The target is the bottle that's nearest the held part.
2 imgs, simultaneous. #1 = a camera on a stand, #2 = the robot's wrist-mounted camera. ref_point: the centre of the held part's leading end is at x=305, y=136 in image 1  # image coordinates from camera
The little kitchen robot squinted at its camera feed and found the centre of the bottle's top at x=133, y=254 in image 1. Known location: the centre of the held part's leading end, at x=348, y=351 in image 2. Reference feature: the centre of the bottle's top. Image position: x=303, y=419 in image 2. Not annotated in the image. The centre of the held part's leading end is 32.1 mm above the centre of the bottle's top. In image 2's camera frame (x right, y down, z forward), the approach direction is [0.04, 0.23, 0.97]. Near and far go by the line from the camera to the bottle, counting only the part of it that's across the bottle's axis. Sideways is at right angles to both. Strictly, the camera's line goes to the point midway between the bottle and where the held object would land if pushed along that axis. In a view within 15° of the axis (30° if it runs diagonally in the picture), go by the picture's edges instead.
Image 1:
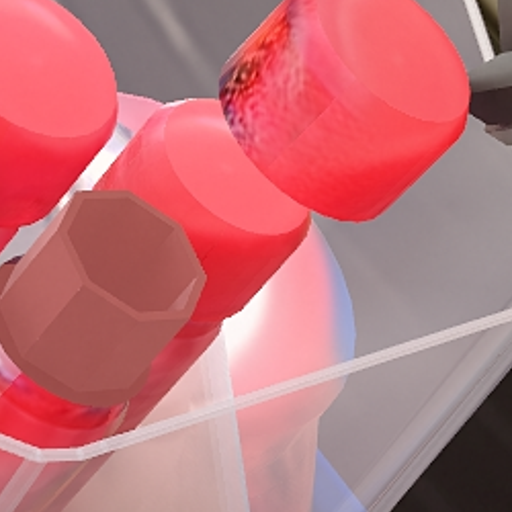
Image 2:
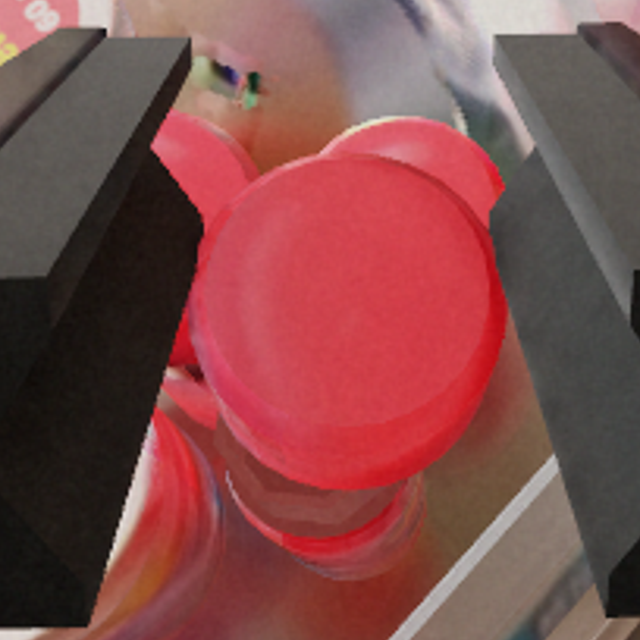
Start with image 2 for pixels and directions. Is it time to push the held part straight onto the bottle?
Not yet. Tilt the held part's back end 3.8° left and 2.6° down in the image, pivoting on its lower end. Shift the held part 7.9 mm left. Then slide it straight on.
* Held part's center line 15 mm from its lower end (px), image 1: x=373, y=66
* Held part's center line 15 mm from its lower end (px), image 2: x=347, y=304
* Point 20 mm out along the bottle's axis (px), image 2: x=285, y=384
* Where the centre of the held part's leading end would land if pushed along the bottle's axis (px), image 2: x=366, y=412
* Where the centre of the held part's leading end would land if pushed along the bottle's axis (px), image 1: x=182, y=277
